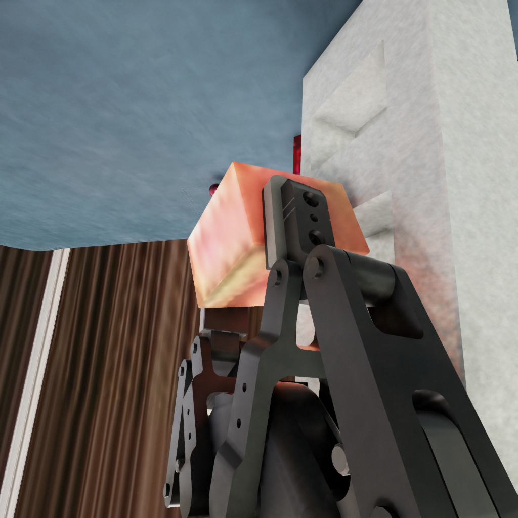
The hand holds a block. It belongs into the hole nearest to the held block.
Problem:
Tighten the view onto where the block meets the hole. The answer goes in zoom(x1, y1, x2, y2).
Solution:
zoom(160, 110, 460, 410)
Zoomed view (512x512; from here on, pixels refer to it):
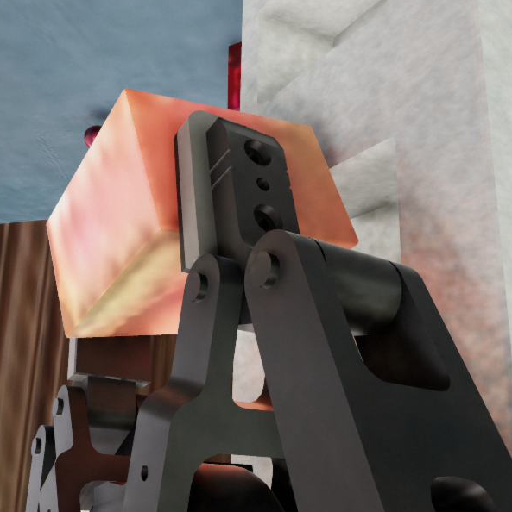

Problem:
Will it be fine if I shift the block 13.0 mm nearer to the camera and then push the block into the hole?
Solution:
No. Tilt the block's rear end 6.5° toward the top of the picture and 9.4° further from the camera, pivoting on its leading end. Twist it 17.3° clockwise, as seen from its rear end. Then make that move, and slide it straight in.

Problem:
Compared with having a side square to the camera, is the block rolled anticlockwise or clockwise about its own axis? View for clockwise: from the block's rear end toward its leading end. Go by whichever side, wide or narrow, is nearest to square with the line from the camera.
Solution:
anticlockwise

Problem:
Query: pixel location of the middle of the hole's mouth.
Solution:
(314, 244)

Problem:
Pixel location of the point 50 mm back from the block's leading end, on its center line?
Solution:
(115, 230)

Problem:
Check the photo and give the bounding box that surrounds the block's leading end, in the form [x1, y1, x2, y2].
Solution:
[203, 124, 364, 332]

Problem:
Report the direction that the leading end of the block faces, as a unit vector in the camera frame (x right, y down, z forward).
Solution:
[0.85, 0.02, 0.52]

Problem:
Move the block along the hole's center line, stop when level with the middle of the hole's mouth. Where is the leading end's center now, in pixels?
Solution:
(287, 240)

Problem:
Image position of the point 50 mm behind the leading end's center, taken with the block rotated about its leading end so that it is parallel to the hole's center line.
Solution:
(107, 205)
